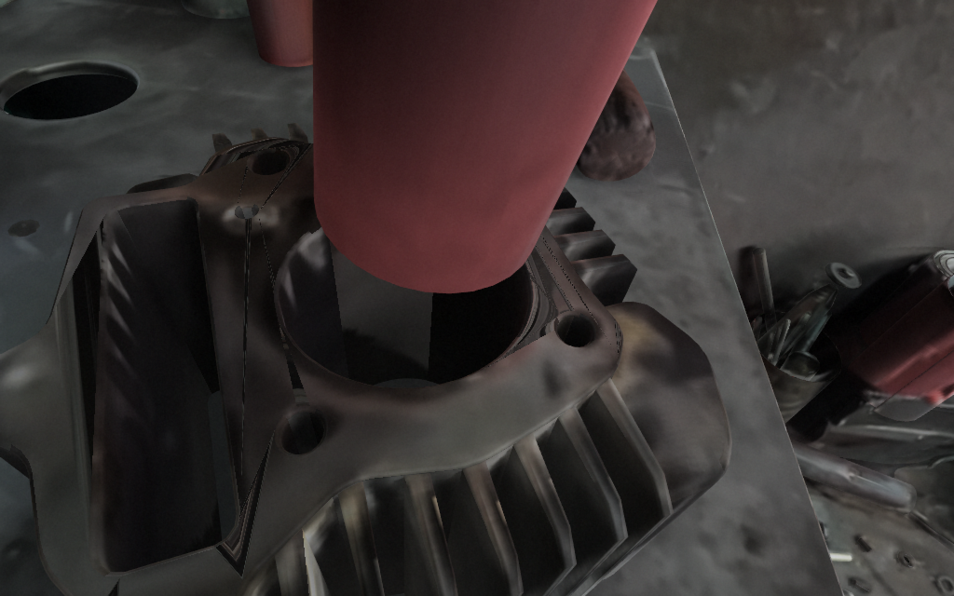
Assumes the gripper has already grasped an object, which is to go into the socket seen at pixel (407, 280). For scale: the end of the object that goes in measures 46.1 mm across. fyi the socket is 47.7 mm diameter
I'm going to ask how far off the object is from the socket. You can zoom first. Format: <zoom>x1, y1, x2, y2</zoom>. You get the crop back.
<zoom>150, 0, 680, 530</zoom>
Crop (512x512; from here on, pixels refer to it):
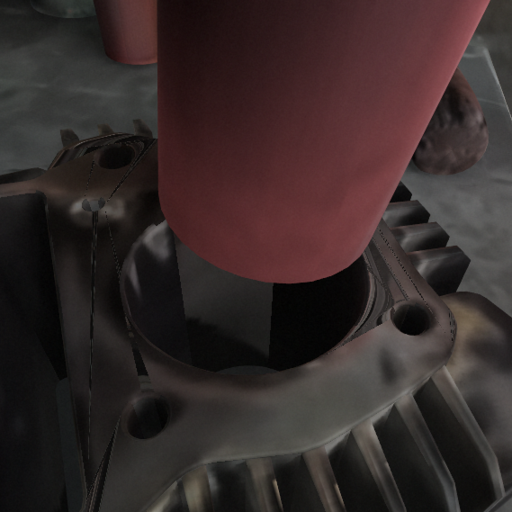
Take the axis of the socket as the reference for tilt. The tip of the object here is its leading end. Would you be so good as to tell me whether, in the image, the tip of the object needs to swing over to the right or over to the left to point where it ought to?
It needs to swing 7.9° over to the right.
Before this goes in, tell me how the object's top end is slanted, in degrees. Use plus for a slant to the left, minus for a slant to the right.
-7.9°
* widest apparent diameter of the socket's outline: 243 px
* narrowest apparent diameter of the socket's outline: 176 px
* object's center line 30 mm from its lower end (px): (301, 68)
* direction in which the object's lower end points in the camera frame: [-0.24, 0.60, 0.77]
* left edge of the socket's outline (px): (124, 266)
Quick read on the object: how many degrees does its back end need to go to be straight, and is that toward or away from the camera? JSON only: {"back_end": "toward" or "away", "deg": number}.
{"back_end": "away", "deg": 4.4}
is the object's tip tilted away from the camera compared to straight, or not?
yes
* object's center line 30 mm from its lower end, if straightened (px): (277, 57)
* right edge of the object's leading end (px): (372, 213)
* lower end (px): (270, 197)
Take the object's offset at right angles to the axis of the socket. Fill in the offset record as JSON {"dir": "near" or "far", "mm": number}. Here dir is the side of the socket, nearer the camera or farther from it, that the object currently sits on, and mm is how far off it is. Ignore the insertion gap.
{"dir": "far", "mm": 16.5}
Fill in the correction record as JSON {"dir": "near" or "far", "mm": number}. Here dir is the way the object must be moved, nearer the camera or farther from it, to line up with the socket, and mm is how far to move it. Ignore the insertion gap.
{"dir": "near", "mm": 16.5}
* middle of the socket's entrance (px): (249, 270)
